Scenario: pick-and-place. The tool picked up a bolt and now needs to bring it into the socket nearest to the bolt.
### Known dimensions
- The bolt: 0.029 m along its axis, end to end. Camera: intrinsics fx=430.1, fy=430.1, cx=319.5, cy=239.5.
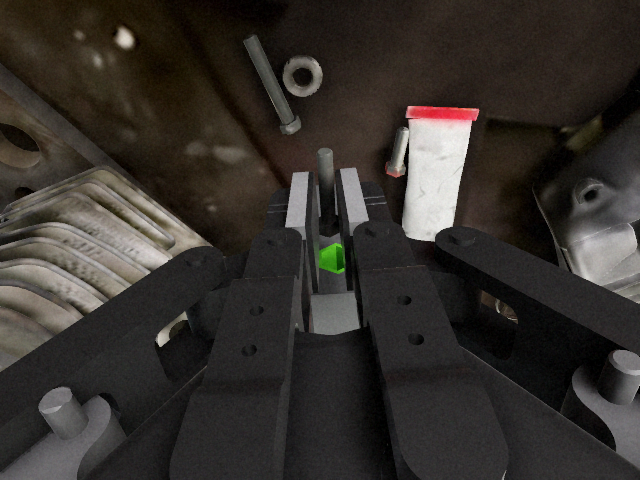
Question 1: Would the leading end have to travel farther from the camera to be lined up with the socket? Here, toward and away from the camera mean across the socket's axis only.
yes
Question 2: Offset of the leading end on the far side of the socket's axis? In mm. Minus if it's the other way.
-4.0
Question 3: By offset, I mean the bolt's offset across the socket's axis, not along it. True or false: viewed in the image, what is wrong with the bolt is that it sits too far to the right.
False
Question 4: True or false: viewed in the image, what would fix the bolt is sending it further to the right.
True
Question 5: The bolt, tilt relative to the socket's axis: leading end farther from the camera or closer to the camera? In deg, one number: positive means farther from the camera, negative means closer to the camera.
-6
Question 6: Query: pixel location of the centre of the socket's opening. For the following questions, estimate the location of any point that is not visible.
(336, 257)
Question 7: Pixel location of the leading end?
(329, 230)
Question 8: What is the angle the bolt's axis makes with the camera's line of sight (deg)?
54°
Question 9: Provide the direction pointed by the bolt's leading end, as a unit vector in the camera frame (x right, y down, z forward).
[0.07, 0.79, 0.61]
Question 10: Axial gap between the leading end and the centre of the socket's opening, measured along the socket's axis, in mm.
17.8 mm
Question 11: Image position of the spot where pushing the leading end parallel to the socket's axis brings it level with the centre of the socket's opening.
(331, 265)
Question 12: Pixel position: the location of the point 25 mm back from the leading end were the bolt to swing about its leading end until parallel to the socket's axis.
(325, 170)
